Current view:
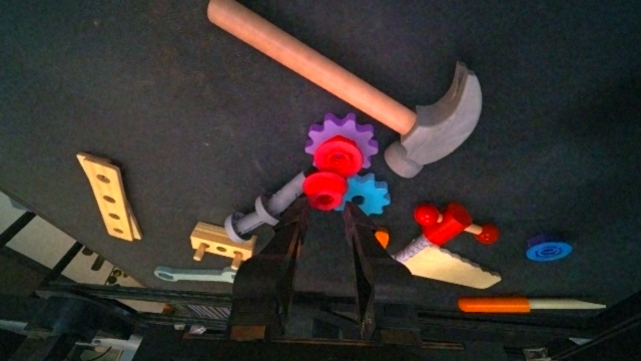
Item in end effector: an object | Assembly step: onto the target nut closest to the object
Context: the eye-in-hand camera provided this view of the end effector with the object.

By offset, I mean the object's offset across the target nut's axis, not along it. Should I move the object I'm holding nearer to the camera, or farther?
I should move it nearer.
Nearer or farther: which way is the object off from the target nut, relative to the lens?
Farther
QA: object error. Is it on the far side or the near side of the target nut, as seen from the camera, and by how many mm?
Far side, 22.6 mm
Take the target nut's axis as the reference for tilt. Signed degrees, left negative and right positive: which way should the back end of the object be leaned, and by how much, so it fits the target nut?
-6°
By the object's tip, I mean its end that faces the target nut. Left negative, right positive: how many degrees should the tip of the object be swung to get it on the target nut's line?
6°
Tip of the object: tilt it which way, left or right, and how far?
6° to the right
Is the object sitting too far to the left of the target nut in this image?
Yes
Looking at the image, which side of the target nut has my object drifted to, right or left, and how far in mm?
Left, 7.0 mm
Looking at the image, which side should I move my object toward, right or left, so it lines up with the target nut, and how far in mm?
Right, 7.0 mm
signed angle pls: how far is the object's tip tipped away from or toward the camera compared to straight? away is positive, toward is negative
-3°
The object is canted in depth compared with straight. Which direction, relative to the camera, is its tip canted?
Toward the camera
